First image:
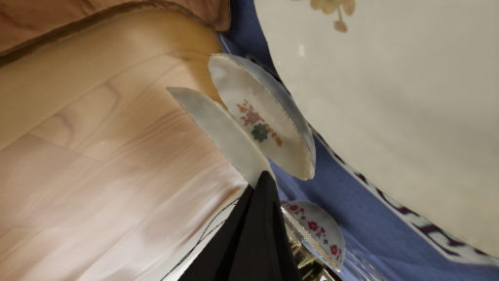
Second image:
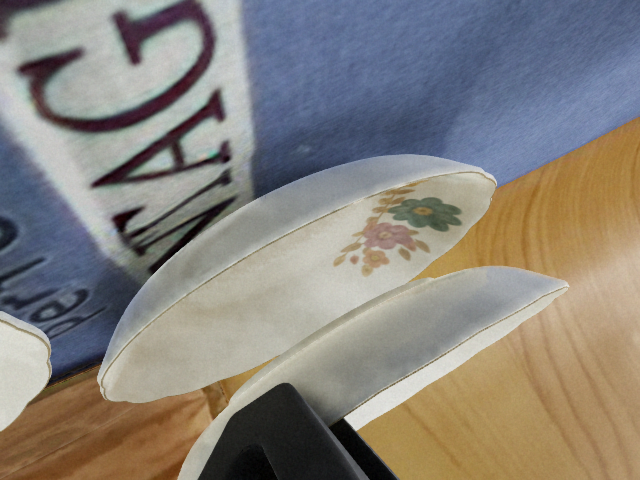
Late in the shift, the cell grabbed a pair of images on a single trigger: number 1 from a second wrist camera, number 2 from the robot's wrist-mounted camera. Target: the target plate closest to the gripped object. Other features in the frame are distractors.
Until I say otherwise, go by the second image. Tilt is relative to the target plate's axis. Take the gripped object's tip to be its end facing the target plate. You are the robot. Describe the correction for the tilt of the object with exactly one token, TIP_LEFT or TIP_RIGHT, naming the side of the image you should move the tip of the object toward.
TIP_RIGHT
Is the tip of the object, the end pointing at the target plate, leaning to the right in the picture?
No
